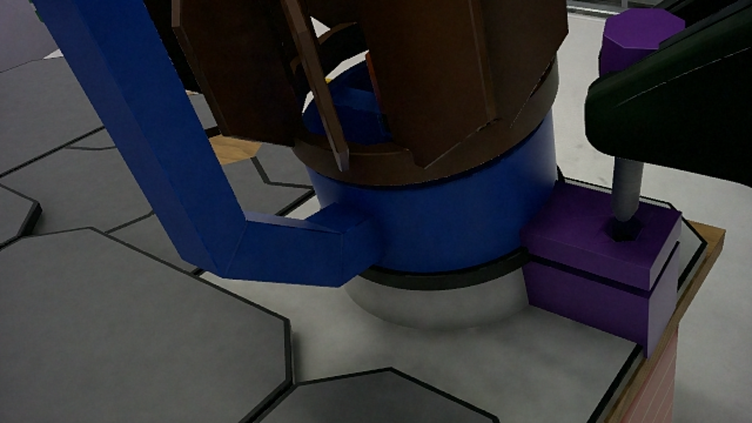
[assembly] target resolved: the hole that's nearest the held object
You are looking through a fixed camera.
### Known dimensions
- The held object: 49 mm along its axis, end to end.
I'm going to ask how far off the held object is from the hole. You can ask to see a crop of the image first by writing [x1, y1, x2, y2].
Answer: [570, 150, 690, 270]
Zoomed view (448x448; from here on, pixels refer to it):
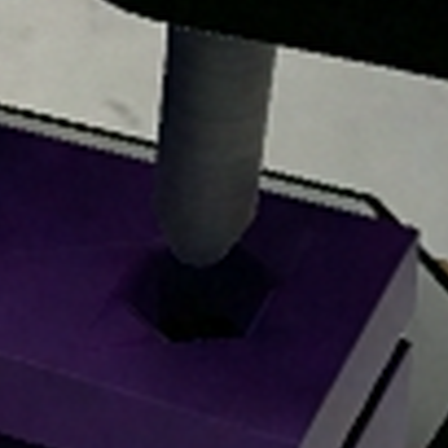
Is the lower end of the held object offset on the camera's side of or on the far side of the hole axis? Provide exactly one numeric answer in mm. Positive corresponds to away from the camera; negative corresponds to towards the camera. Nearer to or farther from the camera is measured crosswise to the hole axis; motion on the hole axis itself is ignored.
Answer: -0.2
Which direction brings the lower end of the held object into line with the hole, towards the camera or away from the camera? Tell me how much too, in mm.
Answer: away, 0.2 mm
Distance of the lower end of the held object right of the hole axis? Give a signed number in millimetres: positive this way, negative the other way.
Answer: 0.0
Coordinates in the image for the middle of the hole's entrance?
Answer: (199, 287)
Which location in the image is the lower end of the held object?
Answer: (198, 250)
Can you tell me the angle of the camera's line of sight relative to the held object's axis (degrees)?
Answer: 45°
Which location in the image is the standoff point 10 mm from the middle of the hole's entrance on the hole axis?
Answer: (198, 167)
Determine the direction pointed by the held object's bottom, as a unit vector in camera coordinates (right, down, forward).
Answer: [0.15, 0.71, 0.68]
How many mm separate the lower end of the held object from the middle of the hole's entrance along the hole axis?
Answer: 3.3 mm
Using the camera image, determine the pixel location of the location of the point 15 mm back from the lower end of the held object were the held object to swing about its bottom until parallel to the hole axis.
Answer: (197, 62)
